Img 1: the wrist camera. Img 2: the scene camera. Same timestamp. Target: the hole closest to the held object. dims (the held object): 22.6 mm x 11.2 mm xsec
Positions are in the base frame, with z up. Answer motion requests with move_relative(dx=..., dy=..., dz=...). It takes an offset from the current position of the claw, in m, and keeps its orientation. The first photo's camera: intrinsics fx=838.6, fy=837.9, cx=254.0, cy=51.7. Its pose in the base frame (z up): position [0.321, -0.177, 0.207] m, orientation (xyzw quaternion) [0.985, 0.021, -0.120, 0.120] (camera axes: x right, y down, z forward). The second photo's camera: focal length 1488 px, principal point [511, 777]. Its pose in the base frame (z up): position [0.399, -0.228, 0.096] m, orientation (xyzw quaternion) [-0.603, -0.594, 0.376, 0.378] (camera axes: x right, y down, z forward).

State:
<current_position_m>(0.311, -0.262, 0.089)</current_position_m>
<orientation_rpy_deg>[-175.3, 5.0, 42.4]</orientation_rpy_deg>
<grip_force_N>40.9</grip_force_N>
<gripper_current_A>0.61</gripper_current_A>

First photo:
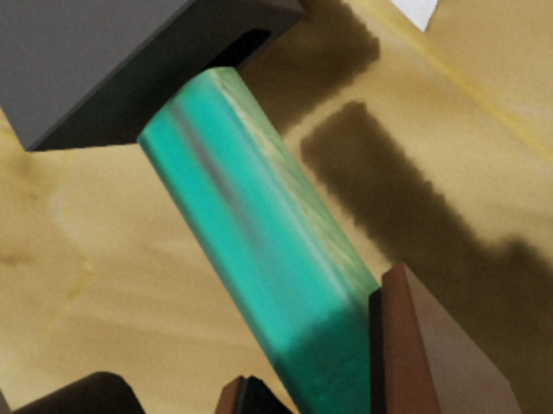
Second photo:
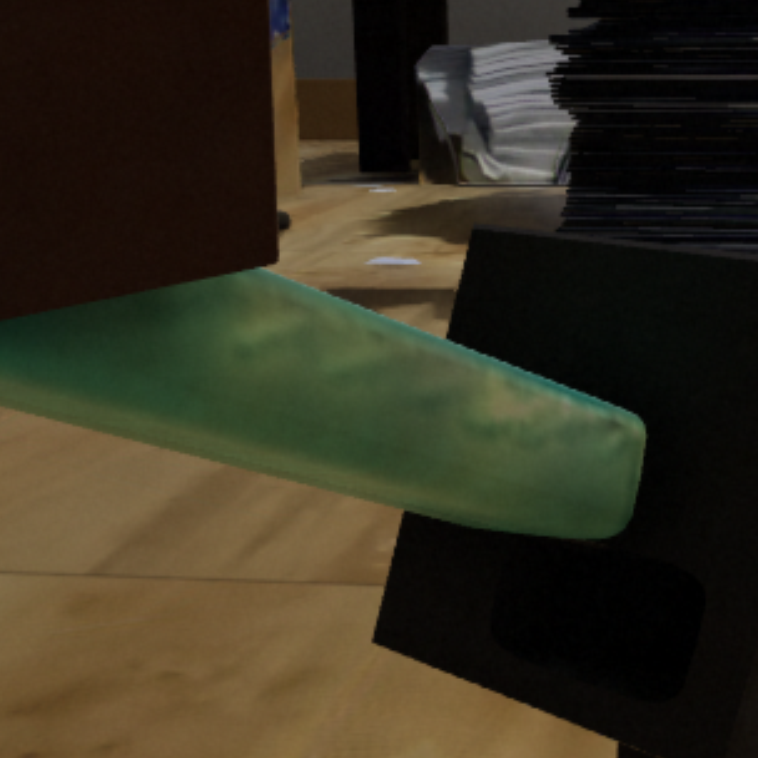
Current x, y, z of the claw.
(0.311, -0.262, 0.089)

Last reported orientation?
[-175.3, 5.0, 42.4]

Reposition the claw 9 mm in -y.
move_relative(dx=0.000, dy=-0.009, dz=0.000)

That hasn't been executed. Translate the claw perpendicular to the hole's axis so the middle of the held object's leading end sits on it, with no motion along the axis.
move_relative(dx=0.007, dy=0.001, dz=-0.010)
